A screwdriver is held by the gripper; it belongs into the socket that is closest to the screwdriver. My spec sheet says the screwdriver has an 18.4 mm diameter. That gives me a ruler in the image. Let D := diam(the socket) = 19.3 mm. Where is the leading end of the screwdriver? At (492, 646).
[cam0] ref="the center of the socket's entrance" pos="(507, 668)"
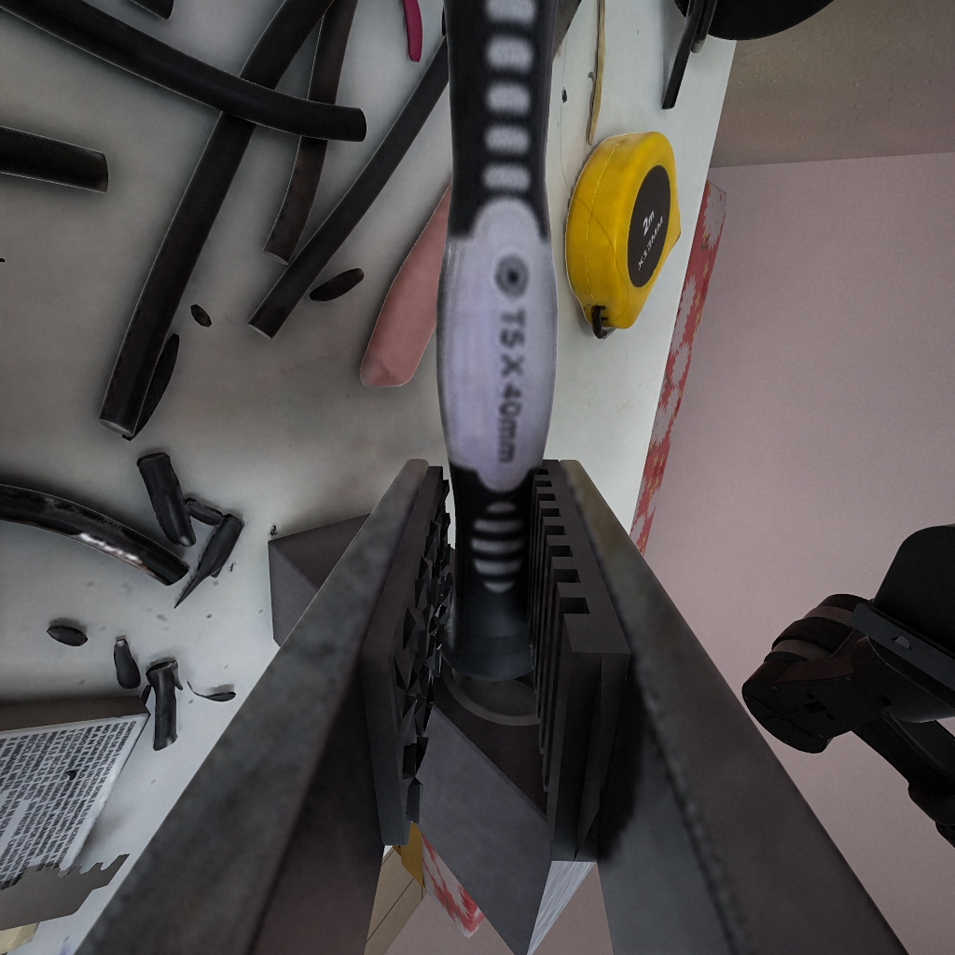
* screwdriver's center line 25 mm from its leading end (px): (494, 512)
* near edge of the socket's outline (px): (501, 714)
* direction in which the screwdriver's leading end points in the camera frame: [0.00, 0.93, 0.36]
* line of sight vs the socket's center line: 47°
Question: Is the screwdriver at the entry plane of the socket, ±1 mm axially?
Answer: no
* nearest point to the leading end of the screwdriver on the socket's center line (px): (511, 647)
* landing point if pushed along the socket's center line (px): (489, 668)
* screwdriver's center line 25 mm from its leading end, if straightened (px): (512, 513)
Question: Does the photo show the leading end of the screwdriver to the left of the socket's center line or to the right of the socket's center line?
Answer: left
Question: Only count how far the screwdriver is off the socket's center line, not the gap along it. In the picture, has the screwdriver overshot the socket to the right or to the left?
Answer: It has overshot to the left.
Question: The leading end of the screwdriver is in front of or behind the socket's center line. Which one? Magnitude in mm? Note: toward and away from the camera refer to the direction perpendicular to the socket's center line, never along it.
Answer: 0.7 mm in front
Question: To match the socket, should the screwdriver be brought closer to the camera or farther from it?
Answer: Farther
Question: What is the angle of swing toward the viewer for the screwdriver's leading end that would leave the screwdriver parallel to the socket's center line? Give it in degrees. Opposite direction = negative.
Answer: 1
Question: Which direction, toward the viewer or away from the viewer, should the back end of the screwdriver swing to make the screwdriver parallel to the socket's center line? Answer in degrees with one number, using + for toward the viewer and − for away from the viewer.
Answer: -1
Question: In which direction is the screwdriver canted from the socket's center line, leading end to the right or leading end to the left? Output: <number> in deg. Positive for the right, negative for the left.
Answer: 6
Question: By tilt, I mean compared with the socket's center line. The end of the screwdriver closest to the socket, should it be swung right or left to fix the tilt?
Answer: It should be swung left.
